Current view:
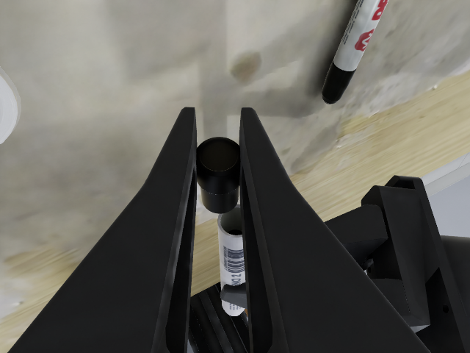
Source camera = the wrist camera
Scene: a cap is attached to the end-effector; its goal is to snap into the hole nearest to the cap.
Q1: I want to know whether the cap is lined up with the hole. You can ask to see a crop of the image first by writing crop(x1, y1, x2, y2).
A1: crop(140, 130, 320, 310)
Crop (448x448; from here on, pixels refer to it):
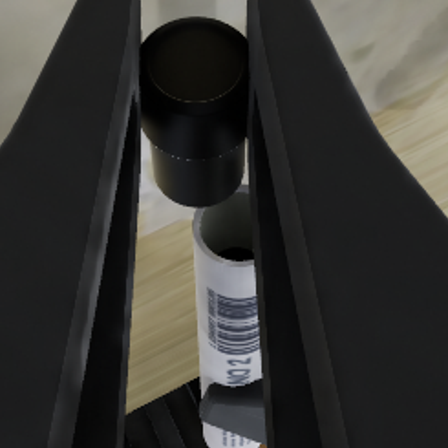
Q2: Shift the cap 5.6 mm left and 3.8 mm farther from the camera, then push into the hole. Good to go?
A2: No. That move goes the wrong way. Shift the cap 5.6 mm right and 3.8 mm farther from the camera. Then guide it straight in.
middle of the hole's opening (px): [239, 223]
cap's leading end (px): [198, 169]
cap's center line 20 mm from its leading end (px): [196, 81]
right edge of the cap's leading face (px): [244, 169]
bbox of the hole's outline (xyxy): [199, 188, 280, 260]
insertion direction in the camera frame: [-0.01, 0.56, 0.83]
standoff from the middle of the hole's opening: 22.1 mm
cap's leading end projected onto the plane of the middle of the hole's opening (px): [201, 247]
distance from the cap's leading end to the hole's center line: 6.8 mm
